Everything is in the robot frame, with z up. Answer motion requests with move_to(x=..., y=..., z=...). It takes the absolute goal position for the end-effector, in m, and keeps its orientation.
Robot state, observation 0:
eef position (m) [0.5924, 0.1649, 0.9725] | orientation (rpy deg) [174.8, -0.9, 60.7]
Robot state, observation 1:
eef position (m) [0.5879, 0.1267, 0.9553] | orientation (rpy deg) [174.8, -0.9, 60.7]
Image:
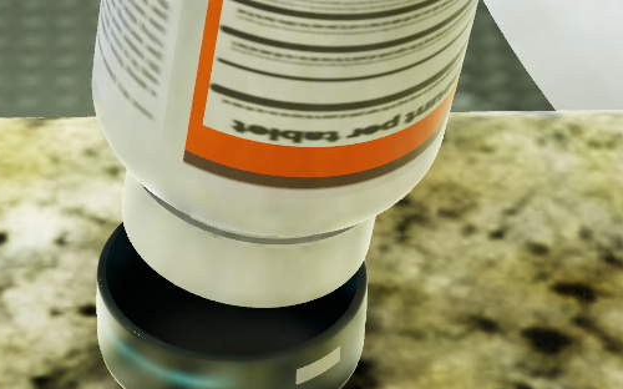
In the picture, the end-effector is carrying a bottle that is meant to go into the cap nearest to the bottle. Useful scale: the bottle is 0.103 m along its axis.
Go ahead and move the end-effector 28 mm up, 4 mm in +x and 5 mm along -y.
move_to(x=0.5919, y=0.1217, z=0.9833)

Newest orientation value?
[174.8, -0.9, 60.7]

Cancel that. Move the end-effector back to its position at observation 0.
move_to(x=0.5924, y=0.1649, z=0.9725)
